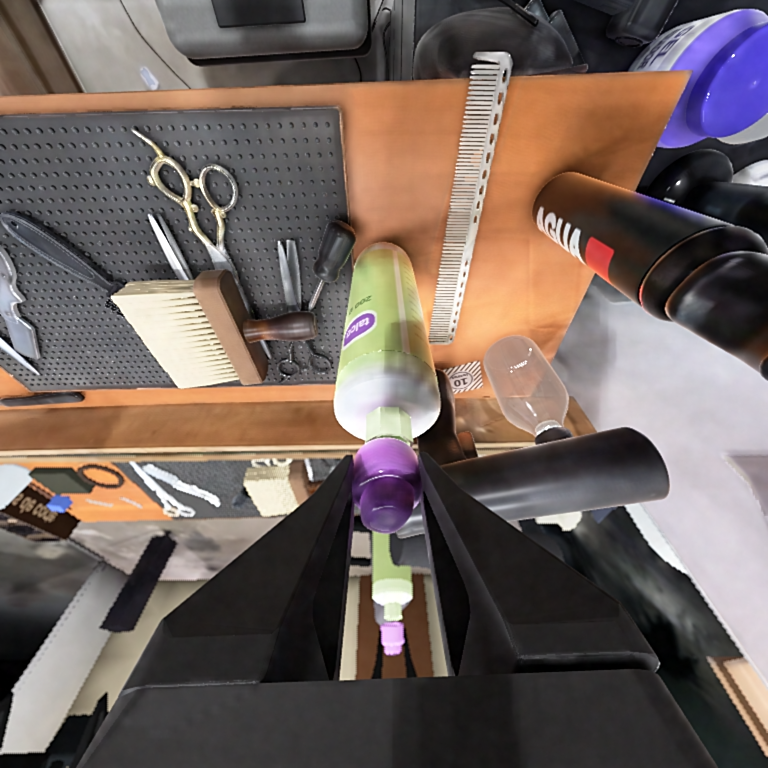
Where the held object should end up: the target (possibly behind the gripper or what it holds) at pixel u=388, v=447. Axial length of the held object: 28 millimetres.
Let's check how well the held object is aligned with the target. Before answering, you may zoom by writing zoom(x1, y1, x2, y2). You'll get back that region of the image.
zoom(300, 410, 460, 570)
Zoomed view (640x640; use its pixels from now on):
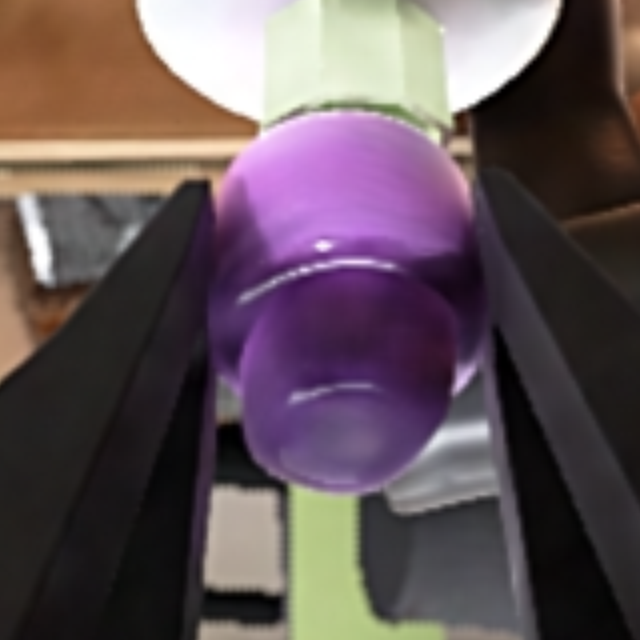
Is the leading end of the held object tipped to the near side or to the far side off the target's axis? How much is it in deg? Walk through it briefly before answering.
If it were straight, the held object would be seen about 59° from end-on
It's seen about 42° from end-on
Its rear end leans 59 - 42 = 17° to the near side, so its leading end points to the far side
=> far side, 17°
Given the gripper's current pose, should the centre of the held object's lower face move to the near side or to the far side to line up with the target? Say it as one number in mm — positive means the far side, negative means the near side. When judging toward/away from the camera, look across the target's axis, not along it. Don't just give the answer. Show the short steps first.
Leading end at (342,209), target at (354,151)
Gap along the axis ≈ 6.2 mm
Pushed straight on, it lands at (341,160)
Its miss has a component of 8.6 px to the far side
Scale that way ≈ 5.12 px/mm
Offset = 8.6 / 5.12 = 1.7 mm
=> -1.7
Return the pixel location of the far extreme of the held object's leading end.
(346,303)
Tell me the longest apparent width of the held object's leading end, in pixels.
256 px
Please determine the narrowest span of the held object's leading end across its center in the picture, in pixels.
197 px
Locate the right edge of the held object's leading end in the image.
(470,204)
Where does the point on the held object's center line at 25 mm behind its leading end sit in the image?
(352,405)
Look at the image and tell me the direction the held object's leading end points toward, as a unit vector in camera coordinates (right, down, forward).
[-0.03, -0.45, 0.89]
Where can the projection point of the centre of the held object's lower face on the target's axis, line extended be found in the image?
(356,200)
